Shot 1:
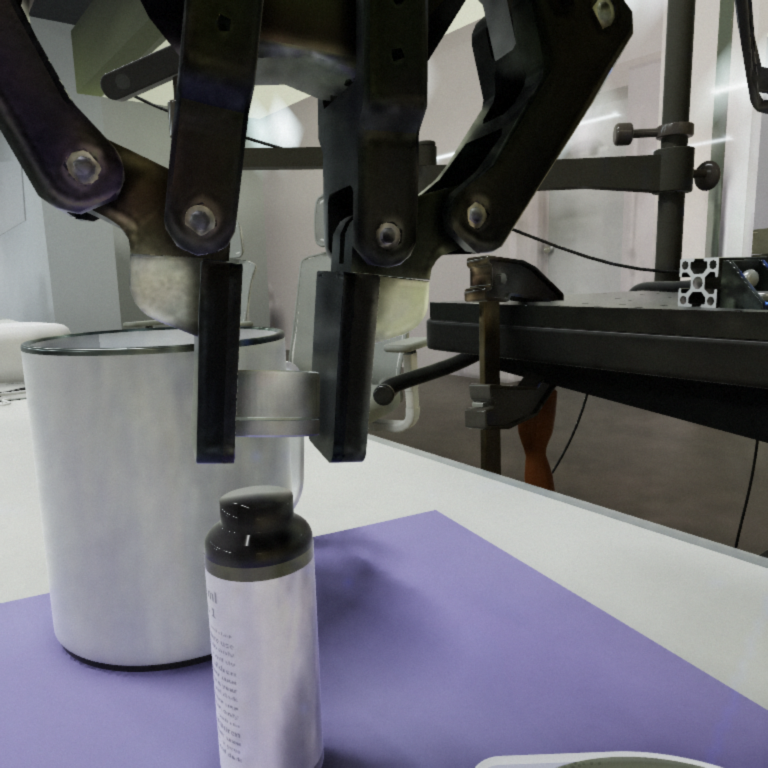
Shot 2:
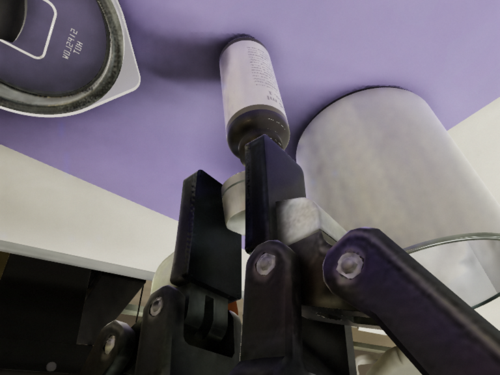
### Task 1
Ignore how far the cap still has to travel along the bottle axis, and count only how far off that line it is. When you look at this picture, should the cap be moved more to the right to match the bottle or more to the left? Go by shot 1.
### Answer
left
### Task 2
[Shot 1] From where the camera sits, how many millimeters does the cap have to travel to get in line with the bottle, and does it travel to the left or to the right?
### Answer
4 mm, to the left
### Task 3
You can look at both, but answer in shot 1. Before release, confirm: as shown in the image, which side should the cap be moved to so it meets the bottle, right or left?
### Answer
Left
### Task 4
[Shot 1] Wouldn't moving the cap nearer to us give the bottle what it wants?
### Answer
No
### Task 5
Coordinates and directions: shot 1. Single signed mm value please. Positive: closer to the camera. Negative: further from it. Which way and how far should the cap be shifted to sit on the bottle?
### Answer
-2
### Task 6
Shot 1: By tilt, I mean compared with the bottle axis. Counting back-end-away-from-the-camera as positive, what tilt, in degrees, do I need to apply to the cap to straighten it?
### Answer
-10 degrees
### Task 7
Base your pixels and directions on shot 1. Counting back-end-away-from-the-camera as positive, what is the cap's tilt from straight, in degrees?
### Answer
10 degrees
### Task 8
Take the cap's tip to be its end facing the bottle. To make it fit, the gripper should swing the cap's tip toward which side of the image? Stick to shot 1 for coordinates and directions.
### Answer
Right
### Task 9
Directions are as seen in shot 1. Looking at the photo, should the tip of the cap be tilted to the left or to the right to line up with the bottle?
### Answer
To the right.
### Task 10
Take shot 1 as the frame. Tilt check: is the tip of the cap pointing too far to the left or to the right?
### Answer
left
